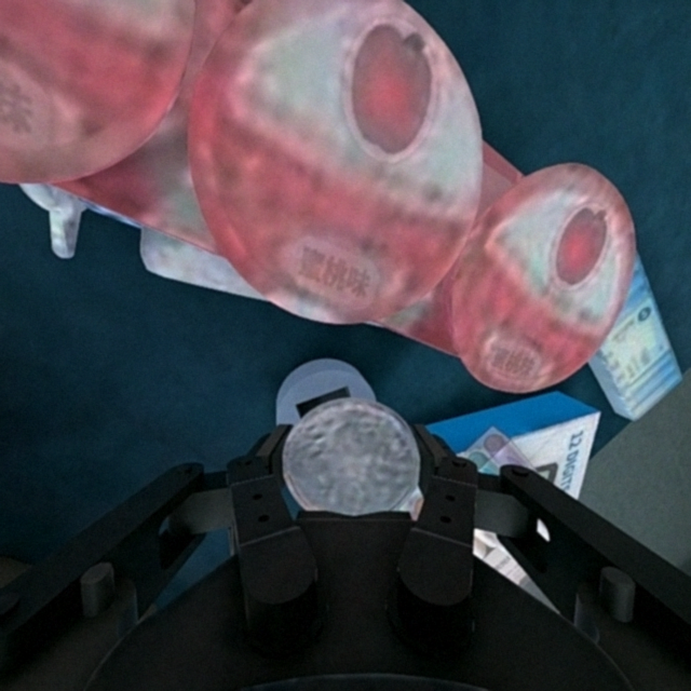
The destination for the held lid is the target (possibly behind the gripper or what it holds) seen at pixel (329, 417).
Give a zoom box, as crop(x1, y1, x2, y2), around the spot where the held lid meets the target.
crop(230, 310, 450, 530)
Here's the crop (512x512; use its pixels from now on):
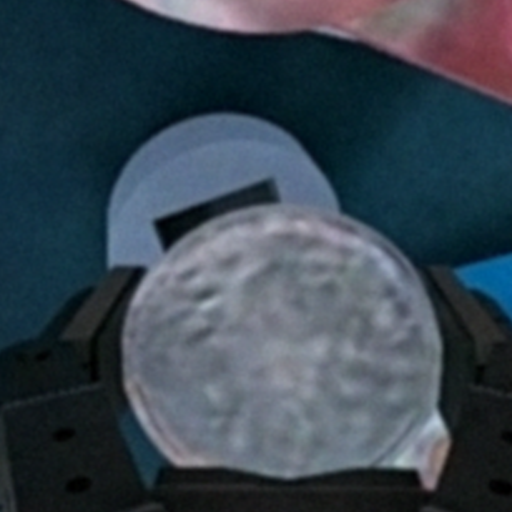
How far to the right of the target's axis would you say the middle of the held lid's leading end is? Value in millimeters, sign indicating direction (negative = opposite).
2.8
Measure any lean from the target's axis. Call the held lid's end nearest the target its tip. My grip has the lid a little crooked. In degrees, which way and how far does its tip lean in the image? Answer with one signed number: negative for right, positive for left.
-12°
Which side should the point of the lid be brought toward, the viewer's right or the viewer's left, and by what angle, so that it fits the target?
The viewer's left, 12°
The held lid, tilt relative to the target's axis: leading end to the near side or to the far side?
Far side
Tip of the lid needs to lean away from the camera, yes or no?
No
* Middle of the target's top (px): [230, 250]
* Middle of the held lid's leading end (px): [280, 347]
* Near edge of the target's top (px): [191, 148]
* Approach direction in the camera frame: [-0.25, -0.31, 0.92]
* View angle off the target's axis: 34 degrees
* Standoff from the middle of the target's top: 37.4 mm
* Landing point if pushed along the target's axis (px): [241, 246]
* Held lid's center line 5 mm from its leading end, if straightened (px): [287, 364]
